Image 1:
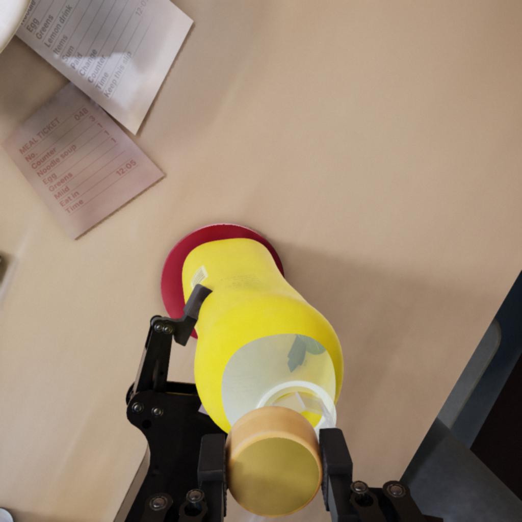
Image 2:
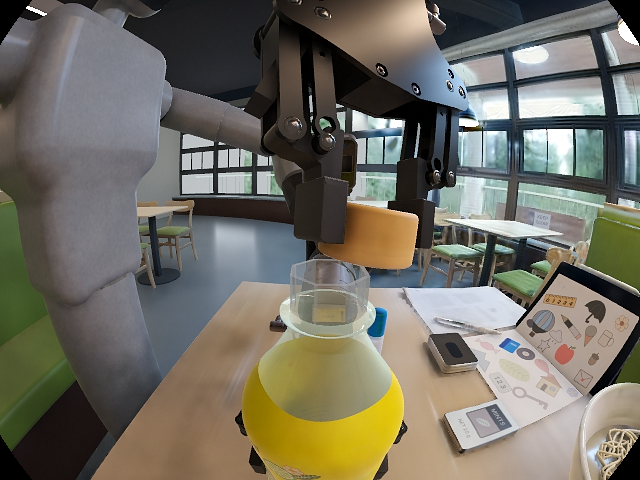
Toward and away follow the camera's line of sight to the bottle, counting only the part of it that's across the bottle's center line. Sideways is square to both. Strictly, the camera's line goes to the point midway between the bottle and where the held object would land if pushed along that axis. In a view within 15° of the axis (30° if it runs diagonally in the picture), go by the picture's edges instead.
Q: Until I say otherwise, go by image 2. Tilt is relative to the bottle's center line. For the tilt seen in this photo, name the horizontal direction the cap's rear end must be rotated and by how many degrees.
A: Left, 6°
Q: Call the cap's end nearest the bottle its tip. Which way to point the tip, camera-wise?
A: Away from the camera.
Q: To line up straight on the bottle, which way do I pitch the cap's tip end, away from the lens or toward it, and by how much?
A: Away from the lens, 5°
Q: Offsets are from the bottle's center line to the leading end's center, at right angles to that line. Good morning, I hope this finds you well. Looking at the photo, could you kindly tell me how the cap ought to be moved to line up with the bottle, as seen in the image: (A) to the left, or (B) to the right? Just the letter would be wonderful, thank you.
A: A
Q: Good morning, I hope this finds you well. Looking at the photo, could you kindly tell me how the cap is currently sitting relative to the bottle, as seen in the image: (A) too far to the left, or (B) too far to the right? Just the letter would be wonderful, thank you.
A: B
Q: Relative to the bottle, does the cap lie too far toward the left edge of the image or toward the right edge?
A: It lies too far toward the right edge.
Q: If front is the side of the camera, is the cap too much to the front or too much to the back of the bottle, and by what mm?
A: Too much to the back, 6 mm.
